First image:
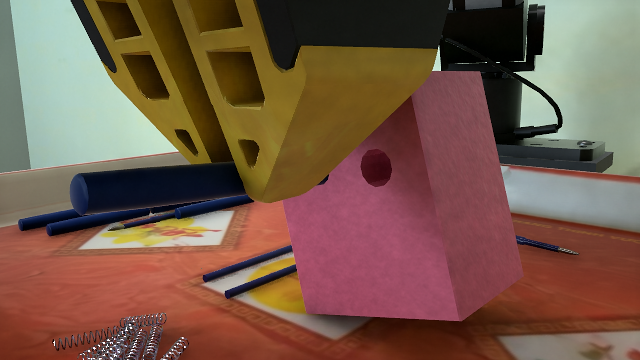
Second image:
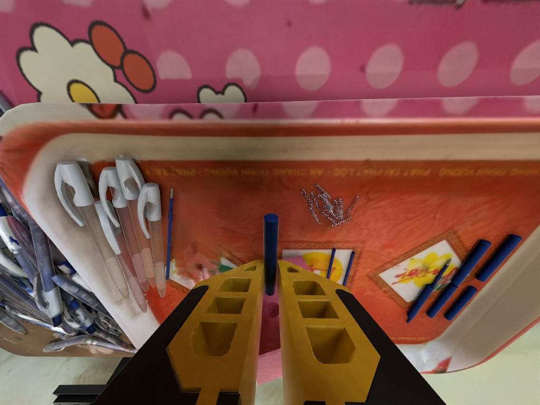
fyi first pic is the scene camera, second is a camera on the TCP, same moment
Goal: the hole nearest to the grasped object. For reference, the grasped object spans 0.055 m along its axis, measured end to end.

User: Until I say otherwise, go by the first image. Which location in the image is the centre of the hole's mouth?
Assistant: (375, 167)
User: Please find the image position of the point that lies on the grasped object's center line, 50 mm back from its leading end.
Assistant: (108, 191)
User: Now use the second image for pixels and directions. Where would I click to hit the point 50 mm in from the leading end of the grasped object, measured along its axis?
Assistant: (271, 225)
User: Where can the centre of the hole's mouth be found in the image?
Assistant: (272, 309)
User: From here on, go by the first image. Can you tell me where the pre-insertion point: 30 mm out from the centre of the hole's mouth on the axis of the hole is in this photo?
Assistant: (296, 185)
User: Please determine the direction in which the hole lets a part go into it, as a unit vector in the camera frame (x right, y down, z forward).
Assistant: [0.68, -0.15, 0.72]
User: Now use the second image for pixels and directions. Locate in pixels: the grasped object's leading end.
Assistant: (270, 290)
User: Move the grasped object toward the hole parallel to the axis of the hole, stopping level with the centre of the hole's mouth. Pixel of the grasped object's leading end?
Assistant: (269, 313)
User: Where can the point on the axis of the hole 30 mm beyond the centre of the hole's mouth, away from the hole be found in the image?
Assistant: (273, 280)
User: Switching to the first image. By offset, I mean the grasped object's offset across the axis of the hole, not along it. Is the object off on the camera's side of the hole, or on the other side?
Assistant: the camera's side
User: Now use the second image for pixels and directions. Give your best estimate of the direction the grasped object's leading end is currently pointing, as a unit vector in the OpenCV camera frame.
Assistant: [-0.01, 0.86, 0.51]
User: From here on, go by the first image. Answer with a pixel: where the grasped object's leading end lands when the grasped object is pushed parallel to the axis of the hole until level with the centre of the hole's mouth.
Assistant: (381, 158)
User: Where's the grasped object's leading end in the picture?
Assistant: (320, 170)
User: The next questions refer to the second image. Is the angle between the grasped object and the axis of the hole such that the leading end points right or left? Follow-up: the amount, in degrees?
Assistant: 0 deg
